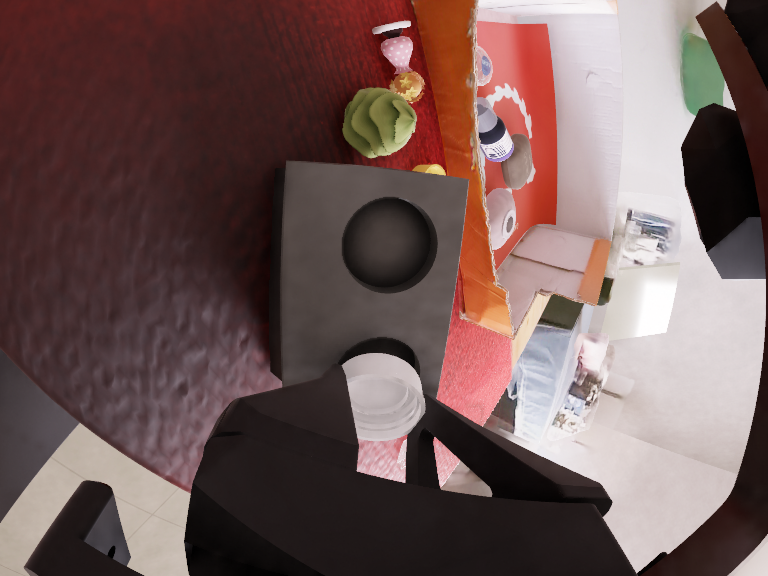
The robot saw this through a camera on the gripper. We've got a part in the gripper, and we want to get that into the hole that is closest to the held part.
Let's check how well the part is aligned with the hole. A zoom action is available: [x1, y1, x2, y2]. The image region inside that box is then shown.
[280, 290, 450, 460]
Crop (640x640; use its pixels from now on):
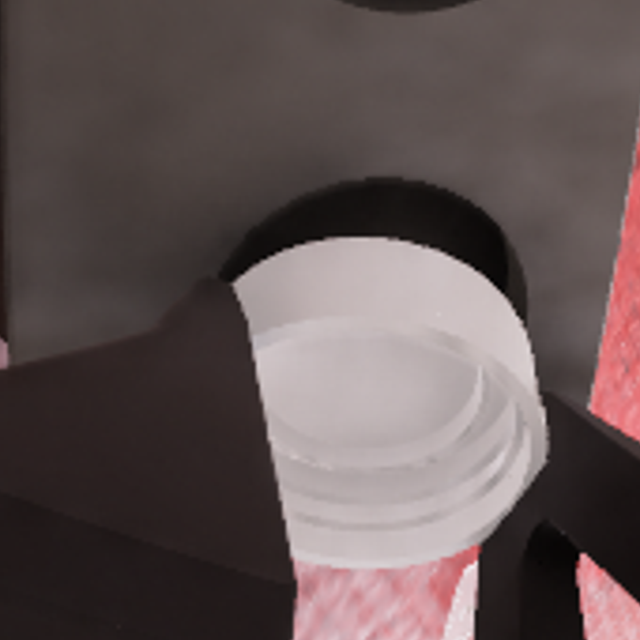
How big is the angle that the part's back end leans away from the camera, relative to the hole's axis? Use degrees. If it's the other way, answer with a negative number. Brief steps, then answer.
Leading end at (365, 359)
10 mm back along its center line: (361, 428)
If it were straight, that would be at (382, 414)
The difference has a component of 9.3 px away from the camera
At about 8.33 px/mm, that's 9.3 / 8.33 = 1.1 mm
Its back end leans asin(1.1 / 10) = 6° that way, so its leading end points toward the camera
Final answer: 6
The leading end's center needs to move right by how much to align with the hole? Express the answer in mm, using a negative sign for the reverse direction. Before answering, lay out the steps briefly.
Leading end at (365, 359), hole at (369, 326)
Gap along the axis ≈ 6.2 mm
Pushed straight in, it lands at (355, 328)
Its miss has a component of 14.7 px left
Scale that way ≈ 9.44 px/mm
Offset = 14.7 / 9.44 = 1.6 mm
Final answer: 1.6
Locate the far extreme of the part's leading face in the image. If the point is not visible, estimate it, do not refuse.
(405, 466)
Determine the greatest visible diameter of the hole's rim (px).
325 px
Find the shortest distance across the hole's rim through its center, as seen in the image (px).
273 px
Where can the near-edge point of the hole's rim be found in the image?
(325, 186)
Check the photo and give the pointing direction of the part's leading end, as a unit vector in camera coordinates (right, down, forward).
[0.02, -0.43, 0.90]
